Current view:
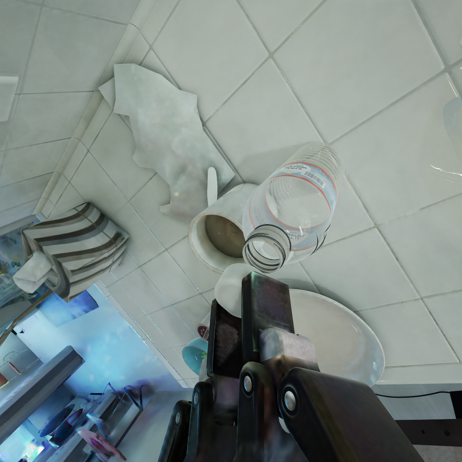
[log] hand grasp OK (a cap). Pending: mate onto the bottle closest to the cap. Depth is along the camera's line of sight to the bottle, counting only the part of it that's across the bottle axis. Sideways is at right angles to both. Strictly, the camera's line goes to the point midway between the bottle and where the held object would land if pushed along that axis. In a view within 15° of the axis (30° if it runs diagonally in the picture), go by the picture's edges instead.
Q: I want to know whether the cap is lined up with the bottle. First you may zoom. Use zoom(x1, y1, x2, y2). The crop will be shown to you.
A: zoom(210, 220, 330, 340)
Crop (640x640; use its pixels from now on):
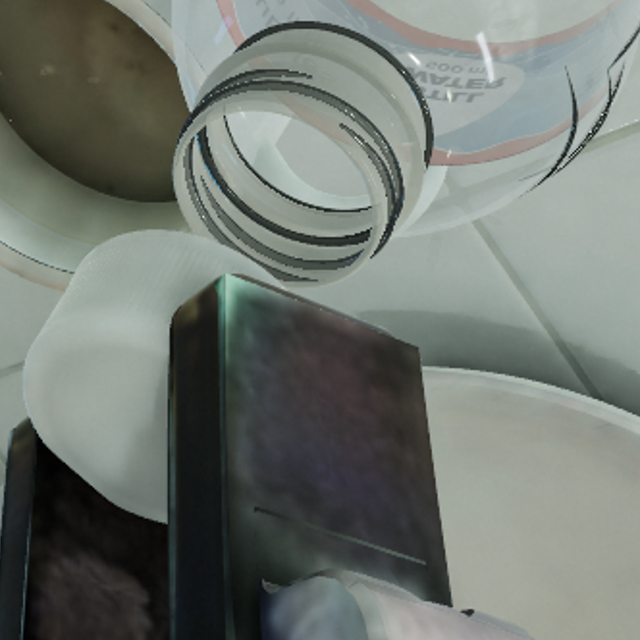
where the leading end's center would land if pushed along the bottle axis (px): (269,213)
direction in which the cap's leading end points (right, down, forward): [0.39, -0.51, 0.77]
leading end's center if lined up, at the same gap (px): (196,322)
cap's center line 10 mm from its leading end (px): (155,409)
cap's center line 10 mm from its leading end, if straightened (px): (151,404)
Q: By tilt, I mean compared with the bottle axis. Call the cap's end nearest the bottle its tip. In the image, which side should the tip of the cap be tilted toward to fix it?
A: Right
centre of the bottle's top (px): (272,200)
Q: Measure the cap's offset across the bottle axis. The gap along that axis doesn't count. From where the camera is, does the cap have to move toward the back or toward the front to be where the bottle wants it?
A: front
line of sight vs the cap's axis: 48°
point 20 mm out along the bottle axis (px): (203,312)
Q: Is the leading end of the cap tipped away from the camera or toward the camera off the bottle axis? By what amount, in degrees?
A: toward, 2°
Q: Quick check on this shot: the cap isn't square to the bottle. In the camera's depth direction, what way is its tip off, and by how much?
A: Toward the camera, 2°
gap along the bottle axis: 21.6 mm
